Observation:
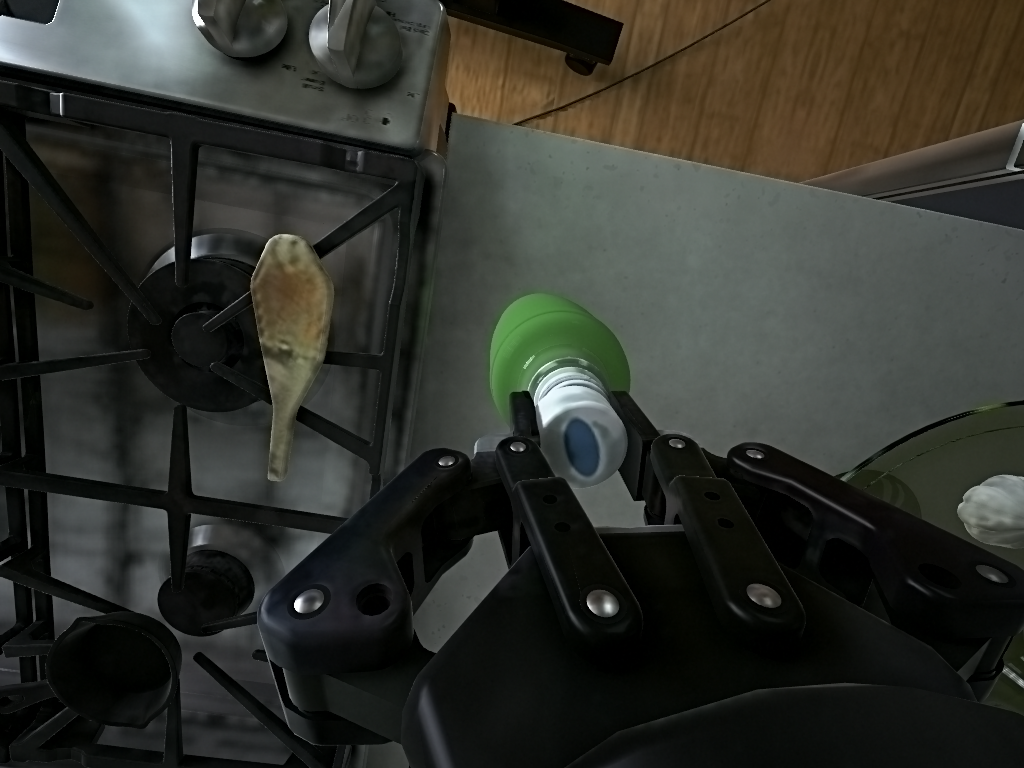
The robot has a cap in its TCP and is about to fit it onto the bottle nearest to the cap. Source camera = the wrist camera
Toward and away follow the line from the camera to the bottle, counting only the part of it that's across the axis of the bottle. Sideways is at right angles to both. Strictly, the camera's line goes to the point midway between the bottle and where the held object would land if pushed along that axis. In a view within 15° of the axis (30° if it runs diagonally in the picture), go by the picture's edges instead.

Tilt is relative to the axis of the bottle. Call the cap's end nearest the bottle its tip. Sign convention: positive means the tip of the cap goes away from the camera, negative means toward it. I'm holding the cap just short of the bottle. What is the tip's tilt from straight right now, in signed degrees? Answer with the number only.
-4
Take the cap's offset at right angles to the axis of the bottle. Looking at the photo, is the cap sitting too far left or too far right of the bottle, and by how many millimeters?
Too far left, 3.1 mm
